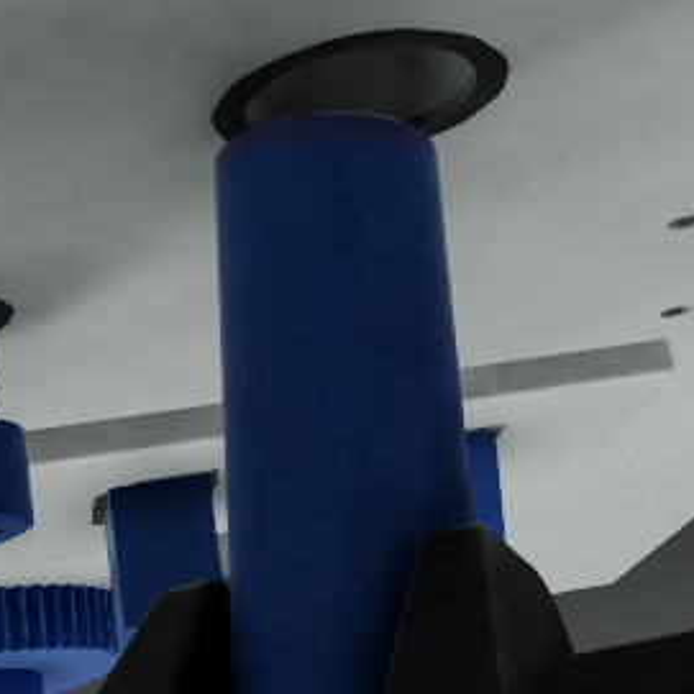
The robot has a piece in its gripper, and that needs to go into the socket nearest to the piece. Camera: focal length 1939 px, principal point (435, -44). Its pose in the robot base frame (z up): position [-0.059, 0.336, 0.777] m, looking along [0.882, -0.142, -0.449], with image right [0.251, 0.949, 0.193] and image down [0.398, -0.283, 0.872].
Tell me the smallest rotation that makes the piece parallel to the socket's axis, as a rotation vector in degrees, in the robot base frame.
[-5, 5, 0]

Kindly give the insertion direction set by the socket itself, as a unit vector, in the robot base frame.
[0.00, 0.00, -1.00]

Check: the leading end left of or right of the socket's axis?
Left

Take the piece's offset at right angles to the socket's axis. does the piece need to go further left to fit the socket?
no

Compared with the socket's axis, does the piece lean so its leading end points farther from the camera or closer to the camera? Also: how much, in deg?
Farther, 4°

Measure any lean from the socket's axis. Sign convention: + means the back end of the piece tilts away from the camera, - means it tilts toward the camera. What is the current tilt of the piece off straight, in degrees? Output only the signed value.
-4

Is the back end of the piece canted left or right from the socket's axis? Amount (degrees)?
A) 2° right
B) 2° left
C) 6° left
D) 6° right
C

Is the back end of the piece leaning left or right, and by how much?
Left, 6°

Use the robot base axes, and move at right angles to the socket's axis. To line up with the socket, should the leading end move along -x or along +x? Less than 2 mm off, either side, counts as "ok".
ok

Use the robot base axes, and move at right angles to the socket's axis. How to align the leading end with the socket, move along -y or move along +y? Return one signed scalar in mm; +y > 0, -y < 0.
3.1

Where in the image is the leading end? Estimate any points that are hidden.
(325, 156)

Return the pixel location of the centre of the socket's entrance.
(361, 98)

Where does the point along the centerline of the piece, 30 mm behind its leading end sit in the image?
(350, 583)

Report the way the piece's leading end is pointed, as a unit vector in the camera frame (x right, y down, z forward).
[-0.08, -0.86, 0.51]

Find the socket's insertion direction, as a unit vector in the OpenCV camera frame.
[-0.19, -0.87, 0.45]

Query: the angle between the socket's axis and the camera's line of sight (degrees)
67°

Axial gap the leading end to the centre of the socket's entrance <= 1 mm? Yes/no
No

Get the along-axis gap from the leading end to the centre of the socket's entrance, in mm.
4.0 mm

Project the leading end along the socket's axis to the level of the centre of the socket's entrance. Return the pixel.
(316, 105)

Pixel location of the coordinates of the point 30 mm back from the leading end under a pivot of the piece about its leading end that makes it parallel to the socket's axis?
(403, 581)
